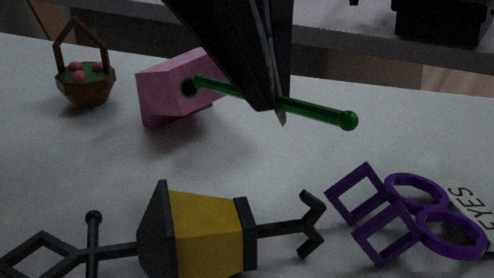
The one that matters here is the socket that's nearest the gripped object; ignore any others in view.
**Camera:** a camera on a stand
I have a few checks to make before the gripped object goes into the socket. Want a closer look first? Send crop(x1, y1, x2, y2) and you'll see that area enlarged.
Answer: crop(160, 30, 260, 130)
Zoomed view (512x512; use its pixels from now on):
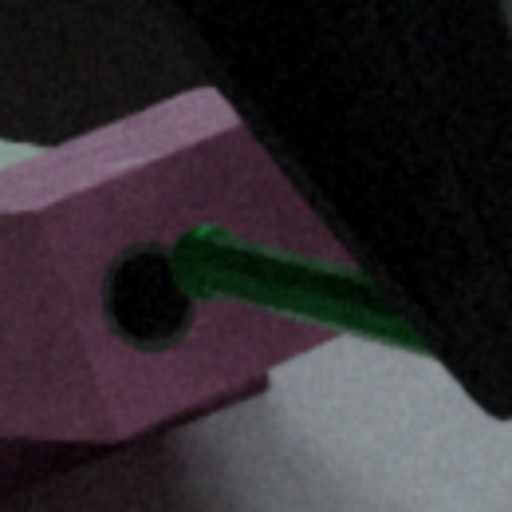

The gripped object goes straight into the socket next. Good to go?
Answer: No. Tilt the gripped object's rear end 9 degrees toward the top of the picture and 2 degrees toward the viewer, pivoting on its leading end. Shift the gripped object 3 mm toward the bottom of the picture and 1 mm away from the viewer. Then guide it straight in.

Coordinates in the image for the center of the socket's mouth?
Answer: (150,297)

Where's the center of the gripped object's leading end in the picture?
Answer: (187,256)

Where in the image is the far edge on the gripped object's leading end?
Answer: (217,255)

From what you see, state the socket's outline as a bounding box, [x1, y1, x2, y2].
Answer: [110, 252, 189, 342]

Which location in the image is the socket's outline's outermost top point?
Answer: (148,251)

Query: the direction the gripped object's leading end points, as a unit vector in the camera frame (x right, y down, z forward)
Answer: [-0.59, -0.22, 0.78]

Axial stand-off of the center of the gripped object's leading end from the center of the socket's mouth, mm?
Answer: 7 mm

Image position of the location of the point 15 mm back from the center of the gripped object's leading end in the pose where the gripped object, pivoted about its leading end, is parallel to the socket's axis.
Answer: (298,252)

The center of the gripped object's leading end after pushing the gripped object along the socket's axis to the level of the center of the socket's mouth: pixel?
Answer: (142,258)
